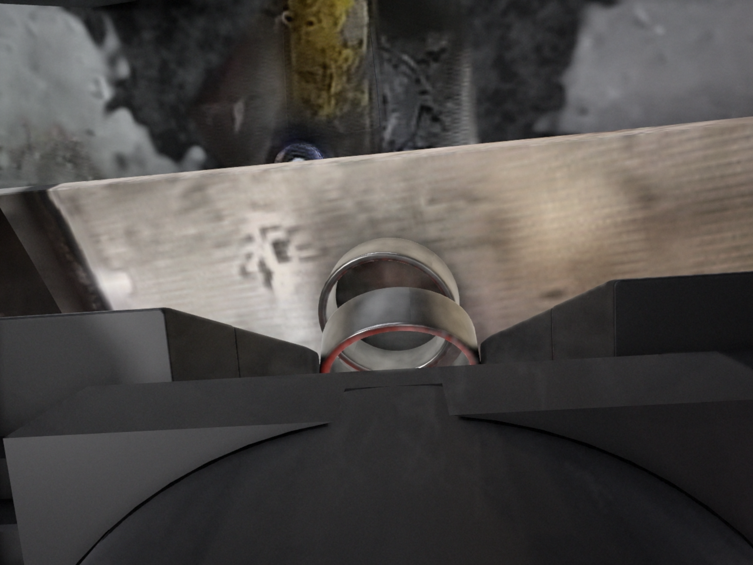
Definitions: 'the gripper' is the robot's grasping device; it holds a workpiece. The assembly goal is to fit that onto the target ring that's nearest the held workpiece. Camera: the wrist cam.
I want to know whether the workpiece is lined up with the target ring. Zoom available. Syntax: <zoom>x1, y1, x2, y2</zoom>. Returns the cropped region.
<zoom>260, 180, 550, 470</zoom>
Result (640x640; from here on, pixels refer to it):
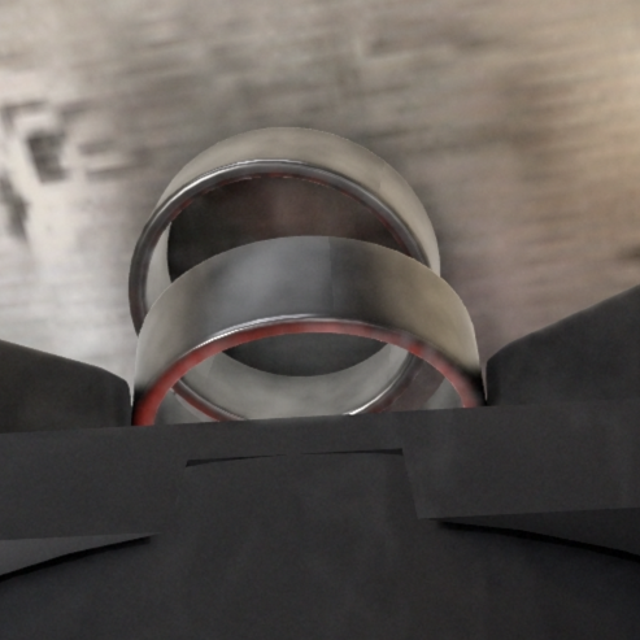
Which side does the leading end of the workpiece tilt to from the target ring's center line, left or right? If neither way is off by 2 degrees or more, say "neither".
Left
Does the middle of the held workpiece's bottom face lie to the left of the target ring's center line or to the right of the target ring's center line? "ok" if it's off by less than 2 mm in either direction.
Right
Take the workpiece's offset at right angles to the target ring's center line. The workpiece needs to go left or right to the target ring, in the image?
Left
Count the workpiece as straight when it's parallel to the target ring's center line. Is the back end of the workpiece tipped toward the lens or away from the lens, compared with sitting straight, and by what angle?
Away from the lens, 17°
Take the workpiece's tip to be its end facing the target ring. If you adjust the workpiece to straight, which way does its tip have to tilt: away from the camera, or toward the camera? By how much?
Away from the camera, 17 degrees
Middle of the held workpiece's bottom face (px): (305, 355)
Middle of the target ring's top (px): (279, 306)
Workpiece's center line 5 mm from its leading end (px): (307, 389)
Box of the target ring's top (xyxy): [128, 159, 436, 439]
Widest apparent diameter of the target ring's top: 315 px
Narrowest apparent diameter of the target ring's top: 275 px
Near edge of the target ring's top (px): (317, 163)
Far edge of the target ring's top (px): (245, 434)
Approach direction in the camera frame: [0.15, -0.39, 0.91]
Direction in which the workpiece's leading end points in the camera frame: [-0.01, -0.68, 0.73]
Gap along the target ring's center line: 11 mm
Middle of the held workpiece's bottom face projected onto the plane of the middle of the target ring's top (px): (316, 309)
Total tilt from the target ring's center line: 21 degrees
